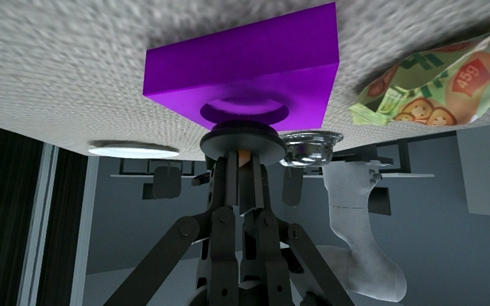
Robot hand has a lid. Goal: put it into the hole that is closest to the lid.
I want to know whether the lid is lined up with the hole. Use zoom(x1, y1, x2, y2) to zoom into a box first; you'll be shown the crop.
zoom(150, 50, 330, 230)
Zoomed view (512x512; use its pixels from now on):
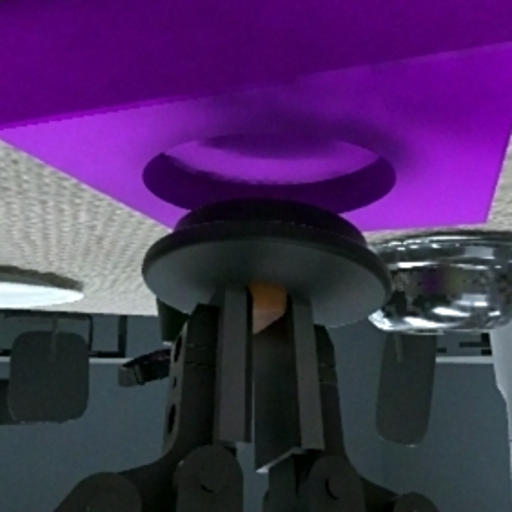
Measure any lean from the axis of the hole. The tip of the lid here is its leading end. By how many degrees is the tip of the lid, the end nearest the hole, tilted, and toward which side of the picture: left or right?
4° to the right
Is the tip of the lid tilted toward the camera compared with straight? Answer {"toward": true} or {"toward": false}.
{"toward": false}
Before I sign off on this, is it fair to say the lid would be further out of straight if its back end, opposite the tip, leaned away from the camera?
No
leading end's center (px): [269, 247]
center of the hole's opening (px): [269, 186]
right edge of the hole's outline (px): [392, 187]
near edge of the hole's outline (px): [269, 132]
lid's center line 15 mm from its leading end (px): [265, 303]
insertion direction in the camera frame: [0.01, -0.99, 0.14]
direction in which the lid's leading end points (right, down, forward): [0.07, -0.93, 0.36]
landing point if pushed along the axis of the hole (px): [270, 187]
